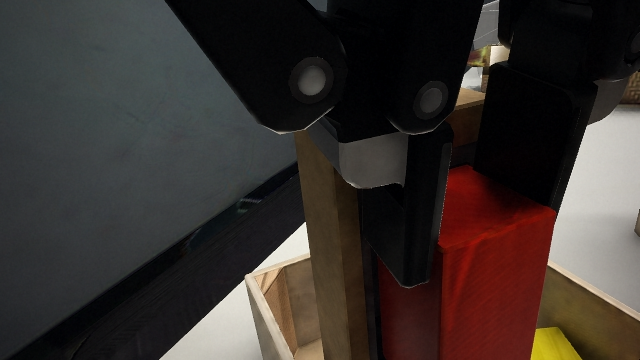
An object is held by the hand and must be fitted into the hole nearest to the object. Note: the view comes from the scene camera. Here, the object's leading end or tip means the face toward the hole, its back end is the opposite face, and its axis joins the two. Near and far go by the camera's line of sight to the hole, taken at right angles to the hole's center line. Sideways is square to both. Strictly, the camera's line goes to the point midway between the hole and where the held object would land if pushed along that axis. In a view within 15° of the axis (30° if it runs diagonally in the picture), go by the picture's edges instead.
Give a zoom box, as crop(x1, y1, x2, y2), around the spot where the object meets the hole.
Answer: crop(270, 40, 590, 360)
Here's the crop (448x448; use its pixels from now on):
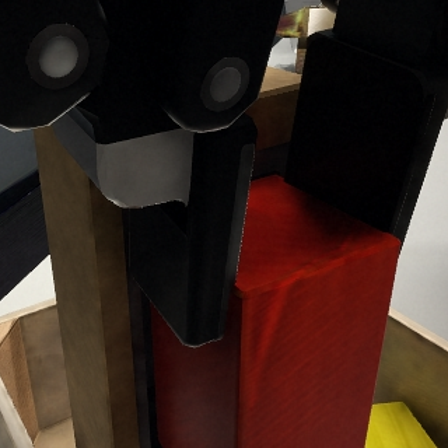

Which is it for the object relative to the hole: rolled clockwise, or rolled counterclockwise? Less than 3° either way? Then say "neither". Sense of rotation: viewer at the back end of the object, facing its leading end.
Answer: neither

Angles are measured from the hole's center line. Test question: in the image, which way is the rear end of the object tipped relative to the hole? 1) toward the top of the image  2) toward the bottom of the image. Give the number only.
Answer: 2

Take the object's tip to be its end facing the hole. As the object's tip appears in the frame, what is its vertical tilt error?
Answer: Tip tilted up

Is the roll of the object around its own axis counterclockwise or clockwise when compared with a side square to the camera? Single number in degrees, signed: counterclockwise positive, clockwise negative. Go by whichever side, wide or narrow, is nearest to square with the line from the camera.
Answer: -35

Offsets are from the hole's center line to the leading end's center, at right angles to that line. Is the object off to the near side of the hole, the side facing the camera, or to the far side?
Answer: near

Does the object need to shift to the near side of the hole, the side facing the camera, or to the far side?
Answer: far
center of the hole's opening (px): [210, 320]
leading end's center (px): [211, 315]
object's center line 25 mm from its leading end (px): [295, 397]
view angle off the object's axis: 49°
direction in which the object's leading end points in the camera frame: [-0.36, -0.38, 0.85]
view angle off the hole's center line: 50°

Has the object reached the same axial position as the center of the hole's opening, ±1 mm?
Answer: yes
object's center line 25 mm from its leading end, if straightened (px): [298, 394]
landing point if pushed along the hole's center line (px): [209, 313]
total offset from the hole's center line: 2.0 mm
